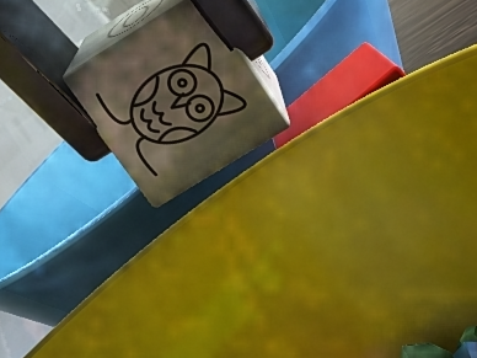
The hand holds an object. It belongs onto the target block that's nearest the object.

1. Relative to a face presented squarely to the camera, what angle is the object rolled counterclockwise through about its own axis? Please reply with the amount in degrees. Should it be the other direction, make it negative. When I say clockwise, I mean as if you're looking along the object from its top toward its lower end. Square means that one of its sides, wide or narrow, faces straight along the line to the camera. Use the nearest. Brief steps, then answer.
Across its lower end, its midline runs from (158, 177) to (285, 100)
Square to the camera, that would run from (159, 183) to (282, 96)
So it's rolled about 11° clockwise
Final answer: -11

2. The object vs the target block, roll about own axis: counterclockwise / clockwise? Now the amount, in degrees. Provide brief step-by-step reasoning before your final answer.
Across its lower end, its midline runs from (158, 177) to (285, 100)
Matched to the target block, that would run from (158, 179) to (284, 99)
So it's rolled about 4° clockwise
Final answer: Clockwise, 4°

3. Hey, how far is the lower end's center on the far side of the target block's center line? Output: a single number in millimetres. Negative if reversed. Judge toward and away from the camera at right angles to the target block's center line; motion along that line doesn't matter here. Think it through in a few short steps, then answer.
Lower end at (221, 139), target block at (325, 97)
Gap along the axis ≈ 8.4 mm
Pushed straight on, it lands at (249, 169)
Its miss has a component of 2.7 px towards the camera
Scale that way ≈ 1.39 px/mm
Offset = 2.7 / 1.39 = 1.9 mm
Final answer: -1.9

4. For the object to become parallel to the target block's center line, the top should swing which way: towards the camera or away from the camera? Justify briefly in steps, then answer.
Lower end at (221, 139)
20 mm back along its center line: (164, 57)
If it were straight, that would be at (152, 65)
The difference has a component of 1.1 px towards the camera
At about 0.64 px/mm, that's 1.1 / 0.64 = 1.7 mm
Its top leans asin(1.7 / 20) = 5° that way, so its lower end points away from the camera
Final answer: Away

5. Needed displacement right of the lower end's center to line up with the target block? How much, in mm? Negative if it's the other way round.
21.2

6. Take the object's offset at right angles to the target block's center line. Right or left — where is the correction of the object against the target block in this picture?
Right

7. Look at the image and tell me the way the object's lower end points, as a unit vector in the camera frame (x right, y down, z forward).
[0.54, 0.80, 0.26]

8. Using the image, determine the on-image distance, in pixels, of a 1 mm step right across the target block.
4.9

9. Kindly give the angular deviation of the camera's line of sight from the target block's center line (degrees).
74°

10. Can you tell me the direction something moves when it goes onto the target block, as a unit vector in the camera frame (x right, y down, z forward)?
[0.66, 0.73, 0.18]

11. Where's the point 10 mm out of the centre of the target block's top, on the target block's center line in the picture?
(293, 60)
